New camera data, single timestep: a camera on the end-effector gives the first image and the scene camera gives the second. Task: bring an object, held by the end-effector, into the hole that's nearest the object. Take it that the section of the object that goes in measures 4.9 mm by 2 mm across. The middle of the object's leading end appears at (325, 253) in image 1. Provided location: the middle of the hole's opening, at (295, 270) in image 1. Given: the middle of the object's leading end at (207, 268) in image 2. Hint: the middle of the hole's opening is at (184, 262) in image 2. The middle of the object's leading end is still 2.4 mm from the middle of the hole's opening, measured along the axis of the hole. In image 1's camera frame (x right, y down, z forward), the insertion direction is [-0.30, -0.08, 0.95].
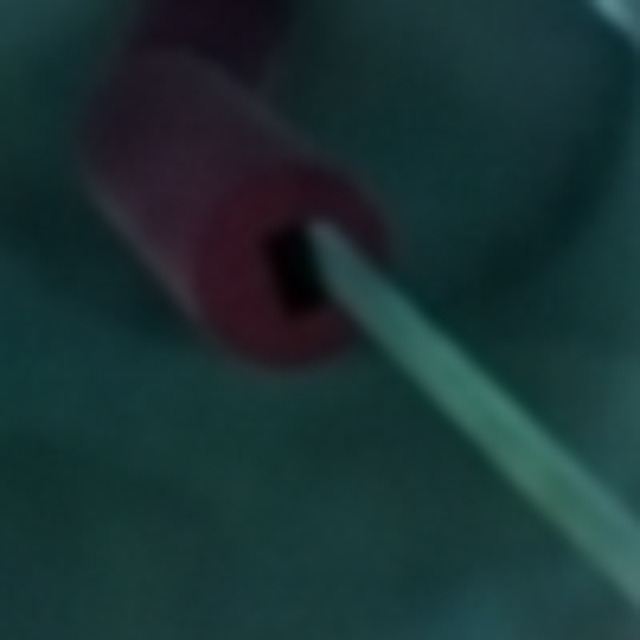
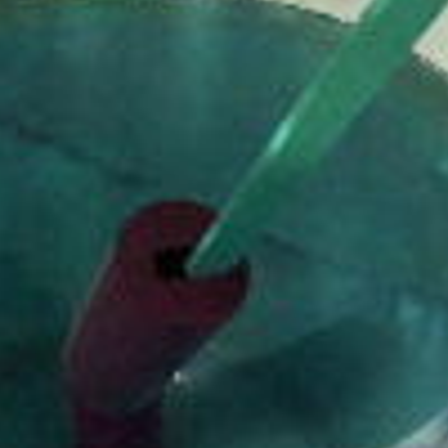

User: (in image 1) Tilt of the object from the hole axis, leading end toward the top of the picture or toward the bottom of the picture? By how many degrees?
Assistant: 0°
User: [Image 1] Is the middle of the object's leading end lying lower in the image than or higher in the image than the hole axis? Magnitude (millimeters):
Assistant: higher, 2 mm
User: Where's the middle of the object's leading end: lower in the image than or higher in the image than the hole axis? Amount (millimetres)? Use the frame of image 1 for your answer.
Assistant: higher, 2 mm
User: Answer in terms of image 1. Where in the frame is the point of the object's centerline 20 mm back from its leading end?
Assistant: (430, 348)
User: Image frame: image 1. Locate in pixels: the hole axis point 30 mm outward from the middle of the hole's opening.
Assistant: (449, 423)
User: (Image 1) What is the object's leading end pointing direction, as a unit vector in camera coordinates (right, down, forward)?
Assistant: [-0.31, -0.07, 0.95]
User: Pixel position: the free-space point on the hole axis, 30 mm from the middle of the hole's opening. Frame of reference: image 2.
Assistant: (305, 94)
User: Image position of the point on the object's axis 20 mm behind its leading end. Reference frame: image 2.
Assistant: (286, 171)
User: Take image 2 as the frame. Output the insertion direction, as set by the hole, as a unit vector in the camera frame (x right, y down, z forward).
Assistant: [-0.46, 0.52, 0.72]
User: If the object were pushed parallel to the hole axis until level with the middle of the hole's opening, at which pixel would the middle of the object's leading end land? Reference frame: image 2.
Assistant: (200, 278)
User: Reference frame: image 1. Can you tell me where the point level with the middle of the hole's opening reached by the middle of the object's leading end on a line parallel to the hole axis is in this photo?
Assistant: (314, 243)
